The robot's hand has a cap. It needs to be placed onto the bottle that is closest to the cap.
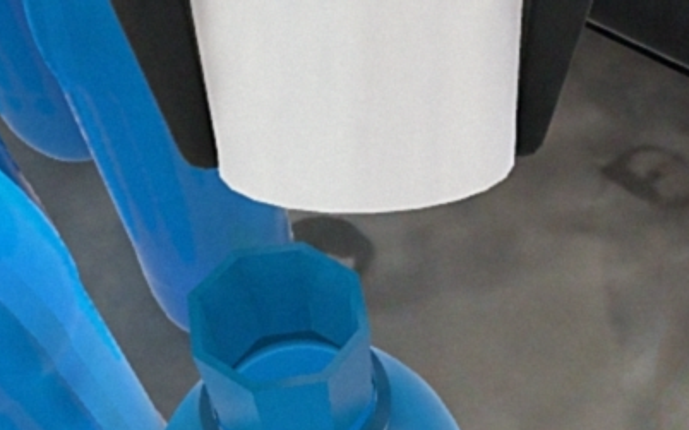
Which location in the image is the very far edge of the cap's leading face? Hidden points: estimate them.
(356, 118)
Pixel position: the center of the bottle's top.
(278, 312)
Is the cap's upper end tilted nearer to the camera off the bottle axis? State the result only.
No
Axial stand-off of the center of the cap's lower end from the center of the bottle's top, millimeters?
27 mm
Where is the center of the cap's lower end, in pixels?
(368, 158)
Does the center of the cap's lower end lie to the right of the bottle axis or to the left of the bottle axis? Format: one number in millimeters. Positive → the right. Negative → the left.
13
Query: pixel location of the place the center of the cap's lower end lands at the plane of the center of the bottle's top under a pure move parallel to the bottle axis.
(371, 308)
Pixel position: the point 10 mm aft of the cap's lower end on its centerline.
(361, 54)
